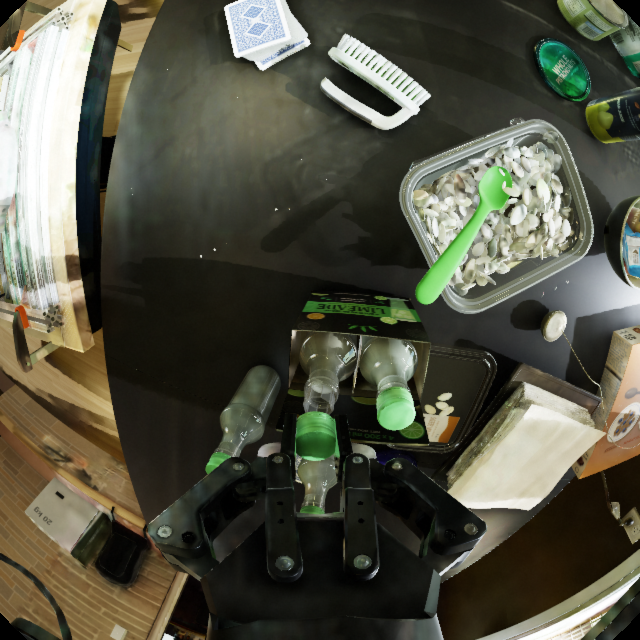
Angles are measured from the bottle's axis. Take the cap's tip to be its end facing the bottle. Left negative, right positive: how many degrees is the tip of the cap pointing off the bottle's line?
-9°
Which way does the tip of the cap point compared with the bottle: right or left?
Left
